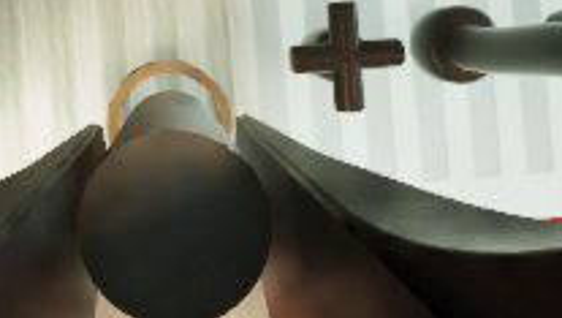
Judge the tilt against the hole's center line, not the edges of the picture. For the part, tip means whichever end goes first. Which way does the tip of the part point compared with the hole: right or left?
Right

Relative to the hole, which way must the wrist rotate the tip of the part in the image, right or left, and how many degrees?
Left, 2 degrees

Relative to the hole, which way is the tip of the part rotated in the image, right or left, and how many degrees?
Right, 2 degrees

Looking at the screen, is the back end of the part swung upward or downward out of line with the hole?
upward

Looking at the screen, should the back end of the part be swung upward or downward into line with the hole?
downward

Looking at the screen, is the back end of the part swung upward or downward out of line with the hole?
upward

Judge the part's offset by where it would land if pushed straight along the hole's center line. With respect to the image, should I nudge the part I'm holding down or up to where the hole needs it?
up

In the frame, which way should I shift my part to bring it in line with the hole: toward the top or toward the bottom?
top

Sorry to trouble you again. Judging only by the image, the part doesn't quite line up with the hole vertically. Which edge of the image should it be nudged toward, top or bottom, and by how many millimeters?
Top, 2.5 mm
